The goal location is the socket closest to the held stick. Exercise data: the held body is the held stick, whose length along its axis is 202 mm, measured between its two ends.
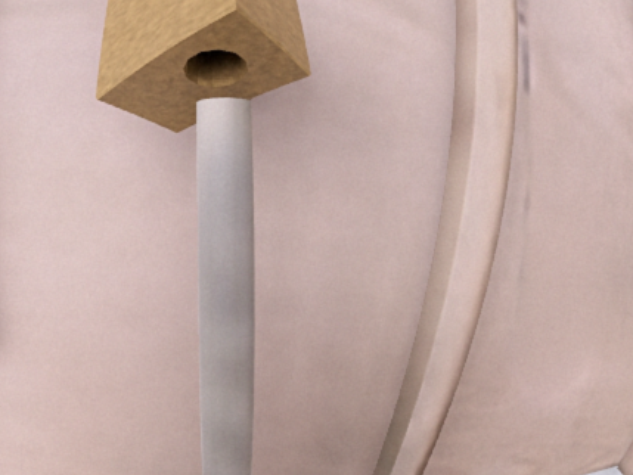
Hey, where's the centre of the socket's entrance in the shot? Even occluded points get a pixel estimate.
(215, 69)

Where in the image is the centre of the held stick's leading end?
(224, 101)

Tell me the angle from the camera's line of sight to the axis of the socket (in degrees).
50

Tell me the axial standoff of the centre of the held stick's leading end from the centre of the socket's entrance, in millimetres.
6.7

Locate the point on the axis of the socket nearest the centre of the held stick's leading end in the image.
(217, 101)

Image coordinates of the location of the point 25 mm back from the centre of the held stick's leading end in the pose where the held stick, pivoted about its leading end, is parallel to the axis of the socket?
(231, 258)

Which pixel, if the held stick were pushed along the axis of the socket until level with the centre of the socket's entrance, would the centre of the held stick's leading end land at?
(222, 69)

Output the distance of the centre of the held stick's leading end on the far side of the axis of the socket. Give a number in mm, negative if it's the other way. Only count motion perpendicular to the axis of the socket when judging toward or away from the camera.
0.1

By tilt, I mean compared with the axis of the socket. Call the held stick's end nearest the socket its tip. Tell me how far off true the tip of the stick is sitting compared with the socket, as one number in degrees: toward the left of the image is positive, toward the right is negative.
-2°

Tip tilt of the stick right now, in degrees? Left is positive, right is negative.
-2°

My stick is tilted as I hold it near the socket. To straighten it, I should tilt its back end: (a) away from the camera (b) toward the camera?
b

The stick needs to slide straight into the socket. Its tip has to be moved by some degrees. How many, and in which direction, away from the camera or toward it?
27 degrees, away from the camera.
